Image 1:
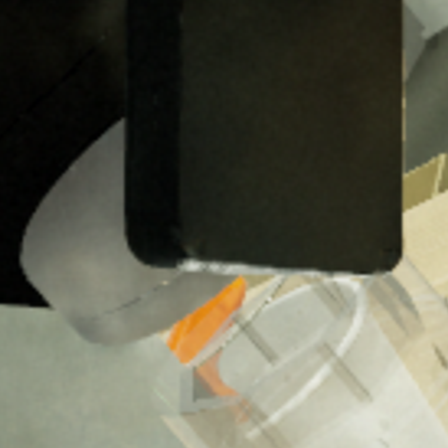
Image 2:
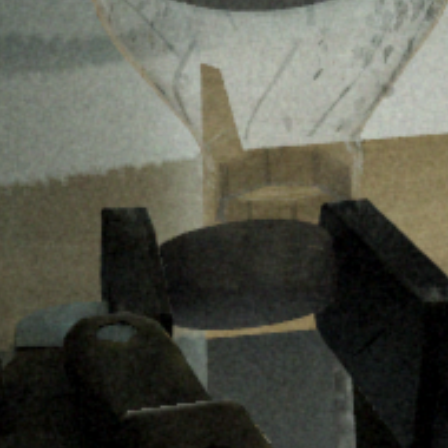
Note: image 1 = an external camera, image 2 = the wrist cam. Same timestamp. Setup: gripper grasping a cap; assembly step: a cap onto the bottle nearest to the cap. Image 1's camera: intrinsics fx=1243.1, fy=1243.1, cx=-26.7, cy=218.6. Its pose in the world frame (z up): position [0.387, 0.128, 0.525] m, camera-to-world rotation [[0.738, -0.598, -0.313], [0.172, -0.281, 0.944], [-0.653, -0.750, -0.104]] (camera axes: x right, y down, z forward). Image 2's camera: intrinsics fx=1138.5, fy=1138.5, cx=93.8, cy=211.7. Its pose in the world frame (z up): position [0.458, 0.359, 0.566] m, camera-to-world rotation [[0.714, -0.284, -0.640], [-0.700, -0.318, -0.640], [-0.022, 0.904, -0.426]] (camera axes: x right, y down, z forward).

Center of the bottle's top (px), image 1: [272, 327]
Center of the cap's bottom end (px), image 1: [191, 238]
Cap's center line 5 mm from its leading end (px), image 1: [156, 199]
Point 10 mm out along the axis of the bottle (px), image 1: [196, 237]
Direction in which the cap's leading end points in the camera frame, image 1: [0.67, 0.70, 0.25]
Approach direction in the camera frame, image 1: [0.65, 0.75, 0.10]
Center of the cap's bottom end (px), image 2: [239, 247]
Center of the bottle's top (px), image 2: [282, 211]
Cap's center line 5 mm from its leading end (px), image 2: [244, 280]
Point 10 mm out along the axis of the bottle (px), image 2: [285, 272]
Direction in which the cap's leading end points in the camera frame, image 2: [-0.08, -0.94, 0.33]
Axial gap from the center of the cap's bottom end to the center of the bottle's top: 8.2 mm
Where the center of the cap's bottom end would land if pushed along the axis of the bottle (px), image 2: [237, 197]
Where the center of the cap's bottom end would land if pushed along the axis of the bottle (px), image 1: [249, 306]
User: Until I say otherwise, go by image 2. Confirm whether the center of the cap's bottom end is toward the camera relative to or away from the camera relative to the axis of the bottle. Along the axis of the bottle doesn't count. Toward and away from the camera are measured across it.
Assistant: Toward
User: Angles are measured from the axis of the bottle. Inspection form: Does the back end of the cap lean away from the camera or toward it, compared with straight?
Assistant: The back end leans 7° away from the camera.
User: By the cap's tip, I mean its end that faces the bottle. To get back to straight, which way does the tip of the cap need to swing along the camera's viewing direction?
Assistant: Away from the camera
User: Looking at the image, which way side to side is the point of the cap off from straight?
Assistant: Left
